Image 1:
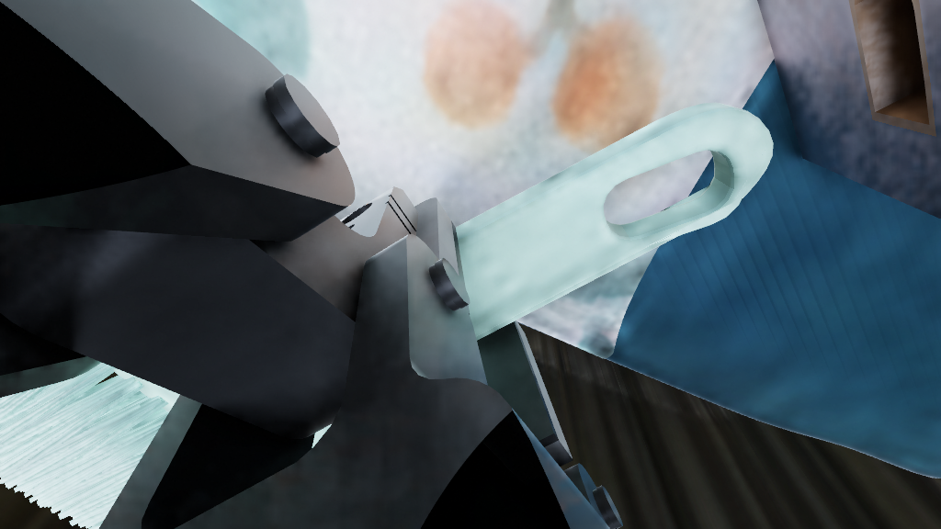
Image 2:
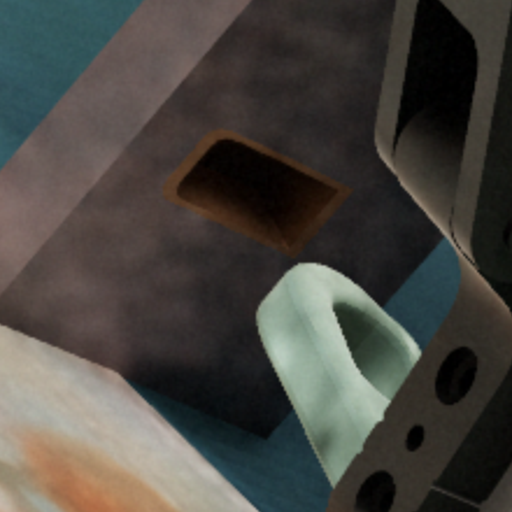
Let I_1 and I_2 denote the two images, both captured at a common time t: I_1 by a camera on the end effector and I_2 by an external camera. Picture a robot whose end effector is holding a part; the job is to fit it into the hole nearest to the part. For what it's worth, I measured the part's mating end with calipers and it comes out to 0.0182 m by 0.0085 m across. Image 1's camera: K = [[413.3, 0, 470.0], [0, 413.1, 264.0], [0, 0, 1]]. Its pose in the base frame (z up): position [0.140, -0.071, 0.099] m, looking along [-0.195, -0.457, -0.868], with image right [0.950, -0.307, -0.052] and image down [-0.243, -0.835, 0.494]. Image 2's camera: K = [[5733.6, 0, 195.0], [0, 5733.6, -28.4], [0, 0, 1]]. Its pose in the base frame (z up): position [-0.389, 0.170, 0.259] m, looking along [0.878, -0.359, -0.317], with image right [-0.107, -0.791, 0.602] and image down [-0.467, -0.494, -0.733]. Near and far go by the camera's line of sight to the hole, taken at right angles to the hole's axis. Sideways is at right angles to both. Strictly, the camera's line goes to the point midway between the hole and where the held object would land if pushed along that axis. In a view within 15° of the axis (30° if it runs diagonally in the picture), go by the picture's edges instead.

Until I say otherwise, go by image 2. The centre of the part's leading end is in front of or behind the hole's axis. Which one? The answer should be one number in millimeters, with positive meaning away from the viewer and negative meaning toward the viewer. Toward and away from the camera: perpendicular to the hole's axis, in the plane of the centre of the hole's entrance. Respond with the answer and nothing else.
0.4

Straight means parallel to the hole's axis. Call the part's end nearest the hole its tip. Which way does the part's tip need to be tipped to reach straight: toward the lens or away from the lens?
Toward the lens, by 3°.

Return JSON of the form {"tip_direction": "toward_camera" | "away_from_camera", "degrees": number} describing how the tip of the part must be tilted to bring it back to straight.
{"tip_direction": "toward_camera", "degrees": 3}
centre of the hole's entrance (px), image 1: (891, 59)
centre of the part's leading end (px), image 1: (760, 130)
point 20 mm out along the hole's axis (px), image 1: (746, 137)
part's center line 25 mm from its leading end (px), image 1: (611, 207)
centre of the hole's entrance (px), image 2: (255, 191)
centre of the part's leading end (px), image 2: (306, 289)
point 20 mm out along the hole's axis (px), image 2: (313, 297)
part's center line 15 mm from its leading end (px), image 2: (349, 367)
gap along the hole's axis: 17.9 mm
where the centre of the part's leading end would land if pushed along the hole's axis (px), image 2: (255, 194)
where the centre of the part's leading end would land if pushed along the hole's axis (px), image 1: (889, 60)

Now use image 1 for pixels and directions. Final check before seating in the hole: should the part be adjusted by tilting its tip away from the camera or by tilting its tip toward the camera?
It should be adjusted by tilting its tip 3° toward the camera.

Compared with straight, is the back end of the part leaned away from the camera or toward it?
Toward the camera

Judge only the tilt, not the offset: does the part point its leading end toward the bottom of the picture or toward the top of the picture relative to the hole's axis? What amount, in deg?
1 deg down

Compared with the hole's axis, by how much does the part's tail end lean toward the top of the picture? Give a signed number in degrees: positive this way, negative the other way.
1

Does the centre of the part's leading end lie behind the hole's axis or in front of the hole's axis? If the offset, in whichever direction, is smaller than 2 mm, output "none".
none
